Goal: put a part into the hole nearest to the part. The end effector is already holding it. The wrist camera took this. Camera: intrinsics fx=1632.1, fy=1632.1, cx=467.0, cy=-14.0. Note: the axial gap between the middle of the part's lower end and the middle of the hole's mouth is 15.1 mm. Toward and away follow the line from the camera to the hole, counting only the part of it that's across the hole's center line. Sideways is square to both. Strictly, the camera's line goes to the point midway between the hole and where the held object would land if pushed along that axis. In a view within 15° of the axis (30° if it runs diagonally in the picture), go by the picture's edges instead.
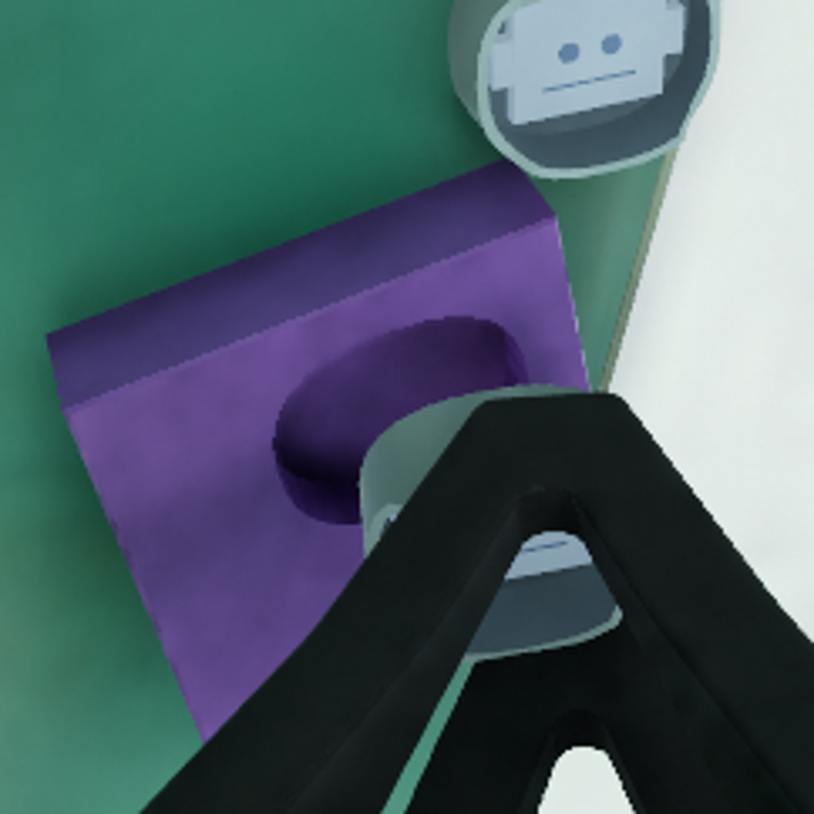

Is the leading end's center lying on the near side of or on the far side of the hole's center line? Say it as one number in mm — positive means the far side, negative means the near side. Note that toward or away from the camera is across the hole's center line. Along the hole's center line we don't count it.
-1

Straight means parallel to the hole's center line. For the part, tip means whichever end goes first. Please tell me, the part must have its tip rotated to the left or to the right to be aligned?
To the left.

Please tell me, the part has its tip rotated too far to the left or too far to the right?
Too far to the right.

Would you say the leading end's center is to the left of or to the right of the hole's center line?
Right

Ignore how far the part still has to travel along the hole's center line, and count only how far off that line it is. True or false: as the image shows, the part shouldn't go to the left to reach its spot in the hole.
False

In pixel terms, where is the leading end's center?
[499, 477]

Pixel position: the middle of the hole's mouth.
[405, 422]

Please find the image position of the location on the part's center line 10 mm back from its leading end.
[513, 552]

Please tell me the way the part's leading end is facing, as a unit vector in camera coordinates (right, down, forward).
[-0.12, -0.47, 0.87]

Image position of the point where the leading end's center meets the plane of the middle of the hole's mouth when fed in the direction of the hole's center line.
[449, 387]
